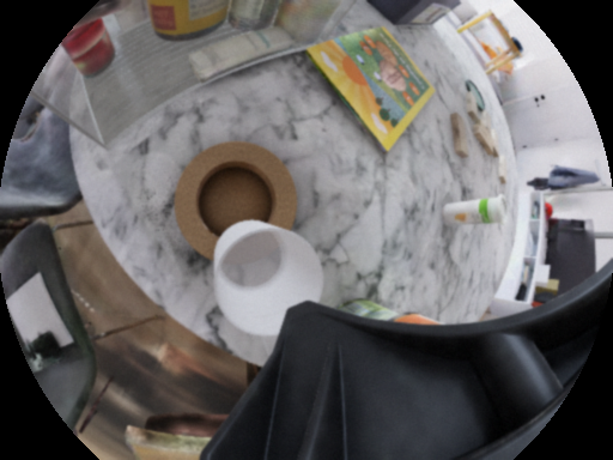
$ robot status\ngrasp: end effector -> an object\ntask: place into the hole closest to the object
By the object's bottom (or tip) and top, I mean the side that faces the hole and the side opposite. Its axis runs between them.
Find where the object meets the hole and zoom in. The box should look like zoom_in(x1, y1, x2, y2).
zoom_in(110, 100, 440, 430)
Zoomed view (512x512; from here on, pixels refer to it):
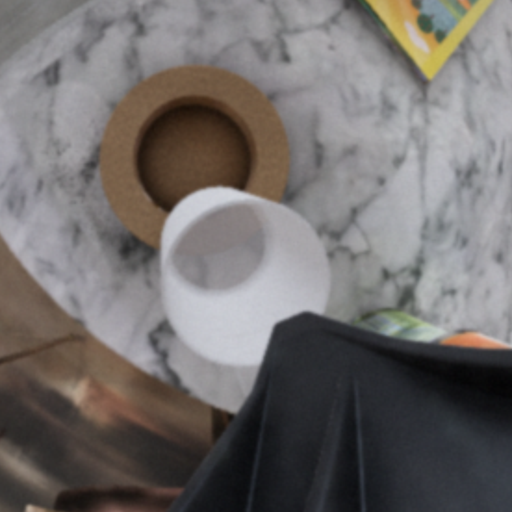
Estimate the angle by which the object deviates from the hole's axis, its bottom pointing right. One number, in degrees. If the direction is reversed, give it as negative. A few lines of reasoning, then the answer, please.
Bottom at (218, 244)
30 mm back along its center line: (234, 268)
If it were straight, that would be at (228, 255)
The difference has a component of 6.2 px right
At about 3.28 px/mm, that's 6.2 / 3.28 = 1.9 mm
Its top leans asin(1.9 / 30) = 4° that way, so its bottom points left
=> -4
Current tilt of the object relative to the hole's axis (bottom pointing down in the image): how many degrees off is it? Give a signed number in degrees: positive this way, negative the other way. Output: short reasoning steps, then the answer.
Bottom at (218, 244)
30 mm back along its center line: (234, 268)
If it were straight, that would be at (228, 255)
The difference has a component of 13.0 px down in the image
At about 3.28 px/mm, that's 13.0 / 3.28 = 4.0 mm
Its top leans asin(4.0 / 30) = 8° that way, so its bottom points up in the image
=> -8
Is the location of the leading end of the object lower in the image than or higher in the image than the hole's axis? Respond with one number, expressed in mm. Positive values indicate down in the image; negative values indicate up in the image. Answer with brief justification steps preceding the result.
Bottom at (218, 244), hole at (195, 156)
Gap along the axis ≈ 3.3 mm
Pushed straight in, it lands at (217, 243)
Its miss has a component of 87.1 px down in the image
Scale that way ≈ 2.56 px/mm
Offset = 87.1 / 2.56 = 34.0 mm
=> 34.0
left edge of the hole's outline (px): (132, 155)
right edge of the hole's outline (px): (257, 158)
